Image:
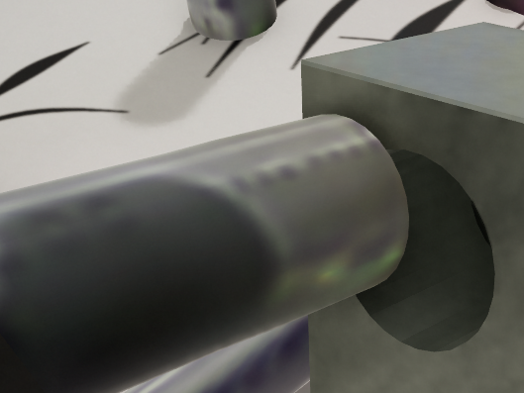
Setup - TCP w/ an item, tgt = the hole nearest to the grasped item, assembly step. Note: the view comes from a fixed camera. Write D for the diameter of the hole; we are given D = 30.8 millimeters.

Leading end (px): x=343, y=203
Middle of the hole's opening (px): x=411, y=253
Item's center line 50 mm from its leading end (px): x=40, y=303
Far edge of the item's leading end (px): x=291, y=225
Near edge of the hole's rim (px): x=485, y=227
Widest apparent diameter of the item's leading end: 178 px
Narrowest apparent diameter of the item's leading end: 120 px
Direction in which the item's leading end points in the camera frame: [0.61, -0.35, 0.71]
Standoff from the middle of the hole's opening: 0.26 cm
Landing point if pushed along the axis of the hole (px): x=355, y=198
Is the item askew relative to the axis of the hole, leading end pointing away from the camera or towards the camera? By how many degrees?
Away, 1.1 degrees
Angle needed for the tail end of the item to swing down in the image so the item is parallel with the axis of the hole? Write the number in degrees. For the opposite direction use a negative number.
+0.8
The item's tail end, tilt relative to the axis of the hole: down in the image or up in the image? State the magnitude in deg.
Up, 0.8 degrees
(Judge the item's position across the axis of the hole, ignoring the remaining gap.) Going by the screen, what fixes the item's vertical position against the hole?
Bring it lower
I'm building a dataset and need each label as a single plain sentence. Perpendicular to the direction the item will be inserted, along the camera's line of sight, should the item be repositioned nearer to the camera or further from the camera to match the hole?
It should be repositioned nearer to the camera.
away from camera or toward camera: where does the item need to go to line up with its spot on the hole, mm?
toward camera, 6.8 mm
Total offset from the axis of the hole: 1.25 cm
